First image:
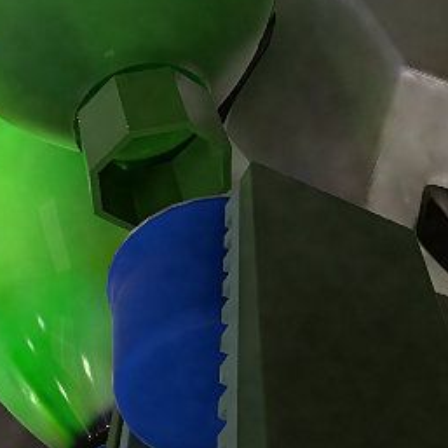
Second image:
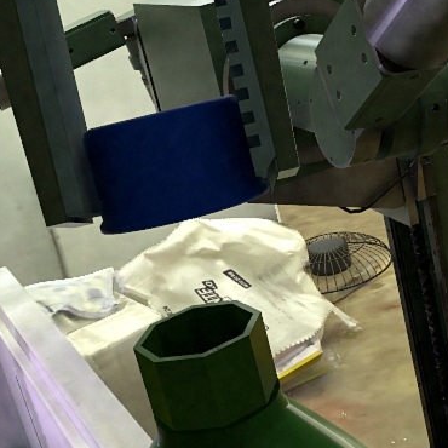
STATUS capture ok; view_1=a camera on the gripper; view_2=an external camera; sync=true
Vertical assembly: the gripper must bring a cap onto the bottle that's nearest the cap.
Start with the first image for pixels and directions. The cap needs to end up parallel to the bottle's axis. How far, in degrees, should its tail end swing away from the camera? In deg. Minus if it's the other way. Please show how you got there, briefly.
If it were straight, the cap would be seen about 53° from end-on
It's seen about 47° from end-on
Its tail end leans 53 - 47 = 6° closer to the camera, so its leading end points farther from the camera
Answer: 6

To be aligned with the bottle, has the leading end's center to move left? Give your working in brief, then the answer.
Leading end at [220, 281], bottle at [162, 180]
Gap along the axis ≈ 24.3 mm
Pushed straight on, it lands at [181, 164]
Its miss has a component of 23.1 px right
Scale that way ≈ 6.12 px/mm
Offset = 23.1 / 6.12 = 3.8 mm
Answer: Yes

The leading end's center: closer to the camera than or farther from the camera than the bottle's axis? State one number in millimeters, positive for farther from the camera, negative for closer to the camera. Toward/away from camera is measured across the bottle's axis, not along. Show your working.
The first image: leading end at [220, 281], bottle at [162, 180]
The second image: leading end at [186, 210], bottle at [197, 329]
Let g be the gap along the axis, d the offset away from the first image's camera, and s the offset to the right in the first image
s ≈ 3.8 mm
In the first image it looks 15.6 mm out along the axis: 0.71 g + 0.7 d - 0.01 s = 15.6
In the second image it looks 21.5 mm out along the axis: 0.92 g - 0.21 d - 0.34 s = 21.5
Solving: g = 24.3 mm, d = -2.3 mm
Answer: -2.3
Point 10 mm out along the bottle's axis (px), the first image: [175, 225]
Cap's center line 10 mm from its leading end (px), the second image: [172, 157]
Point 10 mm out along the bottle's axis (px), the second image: [184, 282]
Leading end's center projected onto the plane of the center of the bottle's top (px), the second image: [218, 327]

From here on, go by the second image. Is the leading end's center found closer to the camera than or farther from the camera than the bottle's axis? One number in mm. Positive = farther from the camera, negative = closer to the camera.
-2.0

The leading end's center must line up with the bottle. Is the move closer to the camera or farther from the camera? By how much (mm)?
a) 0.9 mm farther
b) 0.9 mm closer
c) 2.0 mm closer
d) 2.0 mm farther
d
